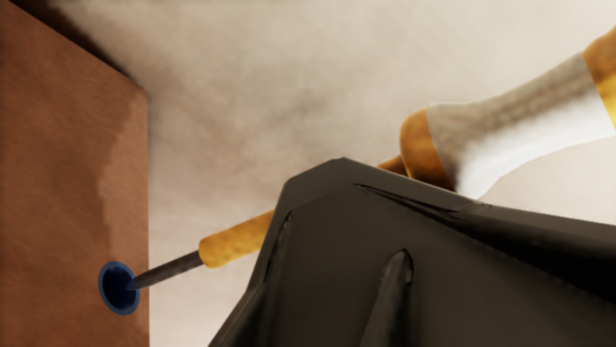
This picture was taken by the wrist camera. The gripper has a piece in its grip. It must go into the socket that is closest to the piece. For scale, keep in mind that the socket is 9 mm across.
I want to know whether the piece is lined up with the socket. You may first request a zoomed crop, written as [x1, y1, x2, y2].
[70, 147, 270, 347]
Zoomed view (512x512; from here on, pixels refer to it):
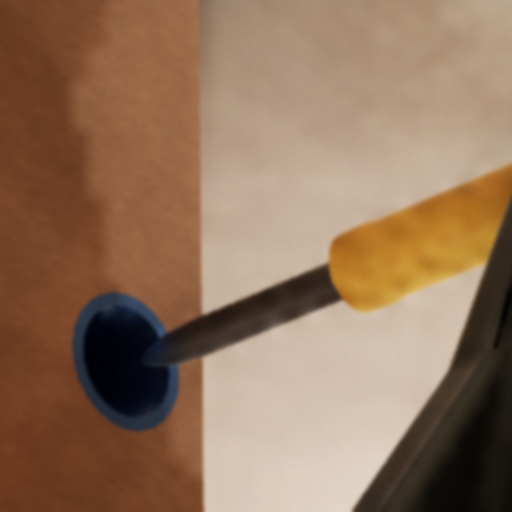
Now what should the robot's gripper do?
It's lined up and straight, so slide it straight in.
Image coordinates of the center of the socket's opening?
[127, 360]
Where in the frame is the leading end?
[144, 360]
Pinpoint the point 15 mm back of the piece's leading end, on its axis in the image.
[292, 299]
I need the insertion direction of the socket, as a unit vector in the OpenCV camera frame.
[-0.83, 0.37, 0.41]
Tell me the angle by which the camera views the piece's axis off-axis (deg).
48.7
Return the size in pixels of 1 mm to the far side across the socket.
9.0
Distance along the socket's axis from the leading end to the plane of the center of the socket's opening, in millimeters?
2.0 mm
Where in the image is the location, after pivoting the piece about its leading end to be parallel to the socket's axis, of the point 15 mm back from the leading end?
[292, 299]
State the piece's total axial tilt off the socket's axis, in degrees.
0.1
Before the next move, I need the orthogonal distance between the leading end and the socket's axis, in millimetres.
0.7
